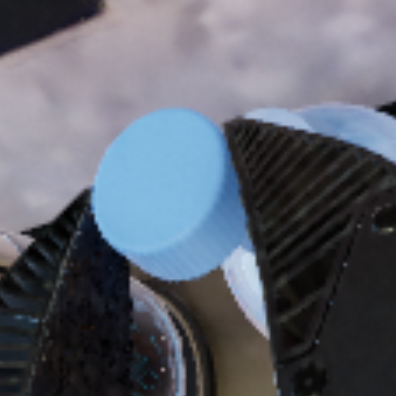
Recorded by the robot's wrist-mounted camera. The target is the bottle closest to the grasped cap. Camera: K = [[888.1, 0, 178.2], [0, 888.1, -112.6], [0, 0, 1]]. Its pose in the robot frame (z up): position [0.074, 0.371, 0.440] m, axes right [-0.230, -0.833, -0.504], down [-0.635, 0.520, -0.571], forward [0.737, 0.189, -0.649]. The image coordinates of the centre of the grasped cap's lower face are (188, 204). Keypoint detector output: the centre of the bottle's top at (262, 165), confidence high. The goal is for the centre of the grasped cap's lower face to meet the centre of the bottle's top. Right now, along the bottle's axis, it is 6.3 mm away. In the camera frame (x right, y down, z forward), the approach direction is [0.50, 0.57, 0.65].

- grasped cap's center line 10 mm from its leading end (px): (165, 183)
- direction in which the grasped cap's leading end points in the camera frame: [0.47, 0.63, 0.62]
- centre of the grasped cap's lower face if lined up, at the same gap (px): (248, 153)
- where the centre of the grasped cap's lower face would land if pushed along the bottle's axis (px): (203, 214)
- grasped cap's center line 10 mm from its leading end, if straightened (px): (163, 187)
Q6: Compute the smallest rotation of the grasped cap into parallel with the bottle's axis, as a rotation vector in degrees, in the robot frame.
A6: [-3, -3, 0]
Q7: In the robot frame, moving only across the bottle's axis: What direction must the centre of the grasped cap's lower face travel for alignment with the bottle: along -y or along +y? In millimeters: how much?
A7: 15.6 mm -y
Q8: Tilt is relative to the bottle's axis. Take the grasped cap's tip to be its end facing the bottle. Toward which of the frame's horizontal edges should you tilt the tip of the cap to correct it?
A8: Toward the top edge
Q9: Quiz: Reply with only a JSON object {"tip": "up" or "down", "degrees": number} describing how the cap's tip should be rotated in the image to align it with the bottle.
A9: {"tip": "up", "degrees": 4}
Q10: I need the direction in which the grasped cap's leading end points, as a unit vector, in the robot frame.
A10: [-0.05, 0.06, -1.00]
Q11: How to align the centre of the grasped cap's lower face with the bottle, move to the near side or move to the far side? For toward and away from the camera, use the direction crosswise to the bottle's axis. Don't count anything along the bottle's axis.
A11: near side
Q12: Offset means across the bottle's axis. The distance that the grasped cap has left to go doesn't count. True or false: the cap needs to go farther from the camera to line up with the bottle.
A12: False
